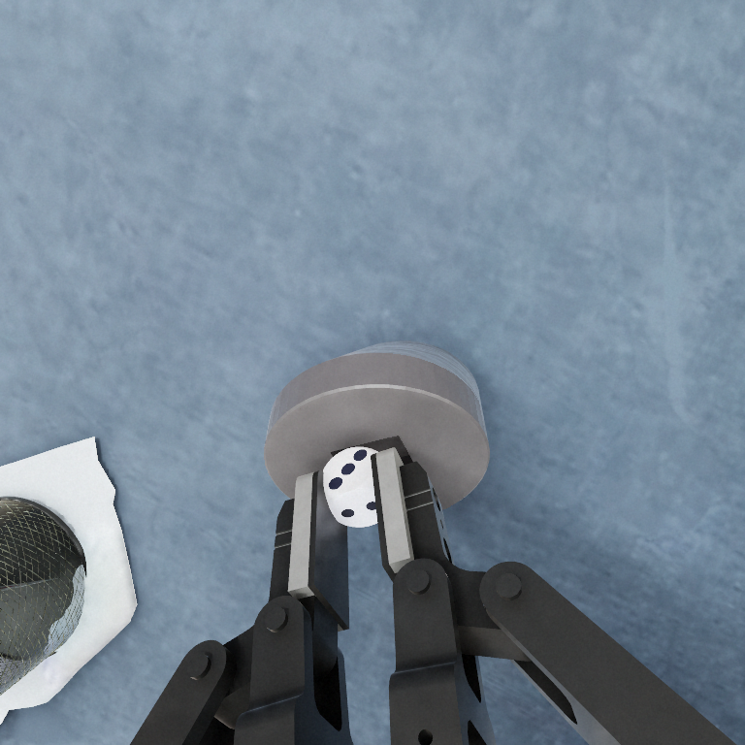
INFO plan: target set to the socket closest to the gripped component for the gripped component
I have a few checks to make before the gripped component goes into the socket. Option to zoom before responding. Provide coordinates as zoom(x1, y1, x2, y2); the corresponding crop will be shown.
zoom(240, 340, 470, 570)
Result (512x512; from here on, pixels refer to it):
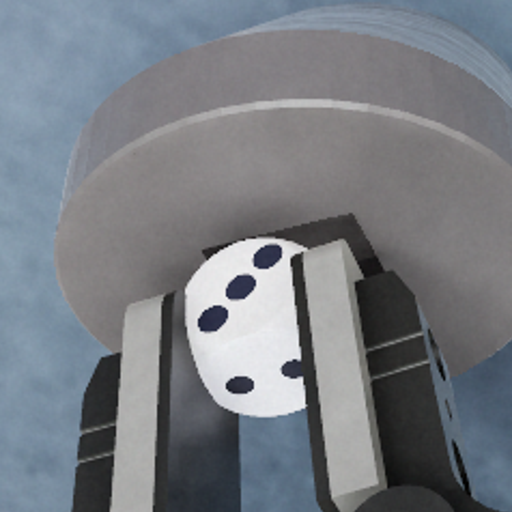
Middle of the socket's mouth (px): (304, 278)
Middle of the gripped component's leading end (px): (263, 279)
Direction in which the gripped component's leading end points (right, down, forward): [-0.05, -0.61, 0.79]
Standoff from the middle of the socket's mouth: 5 mm
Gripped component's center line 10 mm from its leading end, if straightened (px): (261, 342)
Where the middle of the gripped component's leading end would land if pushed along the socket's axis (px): (263, 250)
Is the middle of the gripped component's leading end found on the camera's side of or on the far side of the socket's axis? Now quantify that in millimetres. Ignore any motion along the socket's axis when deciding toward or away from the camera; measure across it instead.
6 mm to the camera's side
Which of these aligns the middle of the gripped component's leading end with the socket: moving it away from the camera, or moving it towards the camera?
Away
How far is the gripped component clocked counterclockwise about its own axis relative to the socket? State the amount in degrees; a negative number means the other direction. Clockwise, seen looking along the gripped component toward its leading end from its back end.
0
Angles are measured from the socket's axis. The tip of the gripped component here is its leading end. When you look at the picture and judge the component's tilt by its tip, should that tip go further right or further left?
The tip should go further right.
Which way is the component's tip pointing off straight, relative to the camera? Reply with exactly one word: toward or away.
away
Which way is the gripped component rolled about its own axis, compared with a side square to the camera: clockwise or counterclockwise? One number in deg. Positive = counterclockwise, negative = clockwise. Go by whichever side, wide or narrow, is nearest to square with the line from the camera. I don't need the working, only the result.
21
